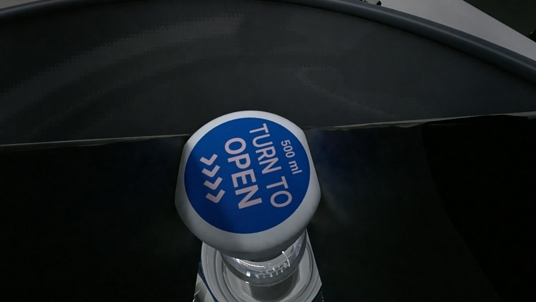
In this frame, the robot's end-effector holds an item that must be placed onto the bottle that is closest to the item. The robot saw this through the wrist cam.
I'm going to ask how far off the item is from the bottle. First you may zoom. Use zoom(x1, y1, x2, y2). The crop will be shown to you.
zoom(150, 112, 340, 302)
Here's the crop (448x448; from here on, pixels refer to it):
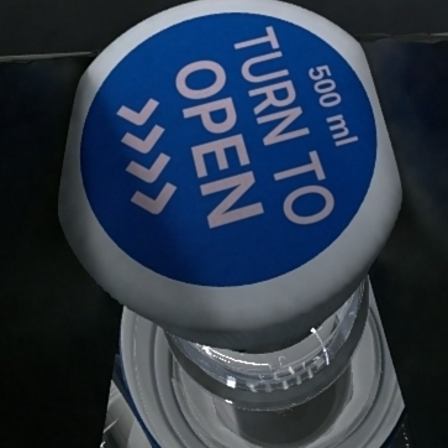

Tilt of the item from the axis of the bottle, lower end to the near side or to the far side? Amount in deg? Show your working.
If it were straight, the item would be seen about 21° from end-on
It's seen about 18° from end-on
Its top leans 21 - 18 = 3° to the near side, so its lower end points to the far side
So: far side, 3 deg

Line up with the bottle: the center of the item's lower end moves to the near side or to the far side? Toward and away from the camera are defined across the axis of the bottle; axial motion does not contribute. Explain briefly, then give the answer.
Lower end at (242, 192), bottle at (257, 255)
Gap along the axis ≈ 10.2 mm
Pushed straight on, it lands at (249, 221)
Its miss has a component of 35.9 px to the far side
Scale that way ≈ 7.96 px/mm
Offset = 35.9 / 7.96 = 4.5 mm
So: near side

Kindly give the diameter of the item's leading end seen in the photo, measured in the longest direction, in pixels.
286 px

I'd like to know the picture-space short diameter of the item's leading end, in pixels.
274 px

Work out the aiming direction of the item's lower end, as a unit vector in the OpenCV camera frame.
[0.01, 0.48, 0.88]

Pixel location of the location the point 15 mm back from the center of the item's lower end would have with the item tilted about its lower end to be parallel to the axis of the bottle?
(228, 131)
